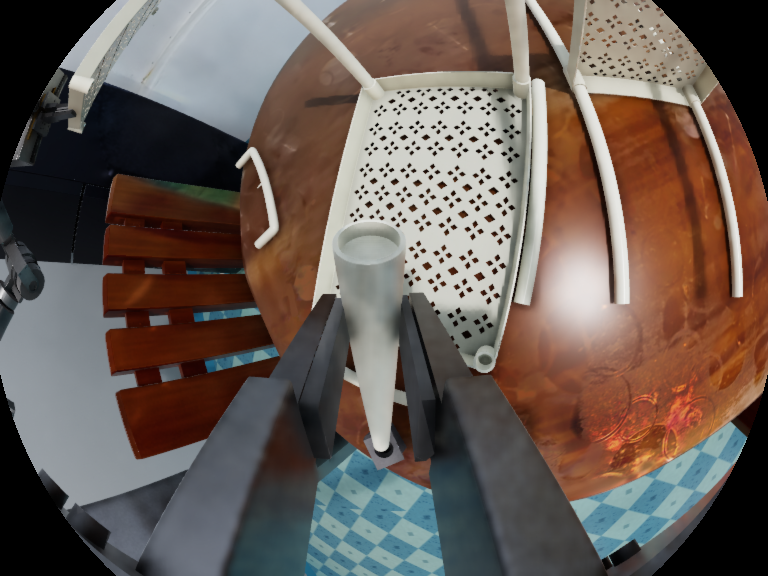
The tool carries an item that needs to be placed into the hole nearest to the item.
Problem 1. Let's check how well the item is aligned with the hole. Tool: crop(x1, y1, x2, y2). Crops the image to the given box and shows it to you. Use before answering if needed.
crop(340, 400, 440, 500)
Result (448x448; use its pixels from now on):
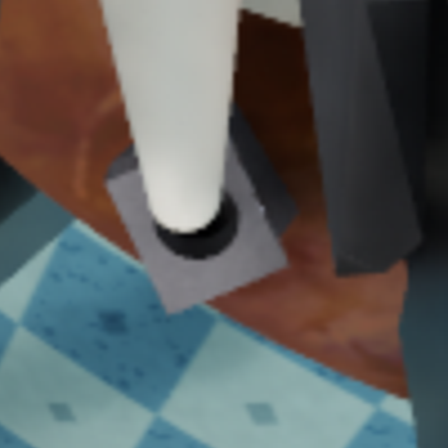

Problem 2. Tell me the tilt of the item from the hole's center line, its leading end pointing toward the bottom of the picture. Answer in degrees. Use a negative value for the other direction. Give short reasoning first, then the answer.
Leading end at [184, 198]
50 mm back along its center line: [181, 156]
If it were straight, that would be at [185, 242]
The difference has a component of 83.3 px toward the top of the picture
At about 5.12 px/mm, that's 83.3 / 5.12 = 16.3 mm
Its back end leans asin(16.3 / 50) = 19° that way, so its leading end points toward the bottom of the picture
Final answer: 19

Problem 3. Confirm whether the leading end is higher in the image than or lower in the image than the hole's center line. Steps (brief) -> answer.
Leading end at [184, 198], hole at [196, 220]
Gap along the axis ≈ 5.4 mm
Pushed straight in, it lands at [184, 194]
Its miss has a component of 26.3 px toward the top of the picture
Scale that way ≈ 4.14 px/mm
Offset = 26.3 / 4.14 = 6.4 mm
Final answer: Higher
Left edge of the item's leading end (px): [149, 197]
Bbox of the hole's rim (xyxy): [154, 180, 239, 259]
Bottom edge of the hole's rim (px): [196, 259]
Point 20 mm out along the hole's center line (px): [198, 237]
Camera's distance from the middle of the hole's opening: 29.0 cm
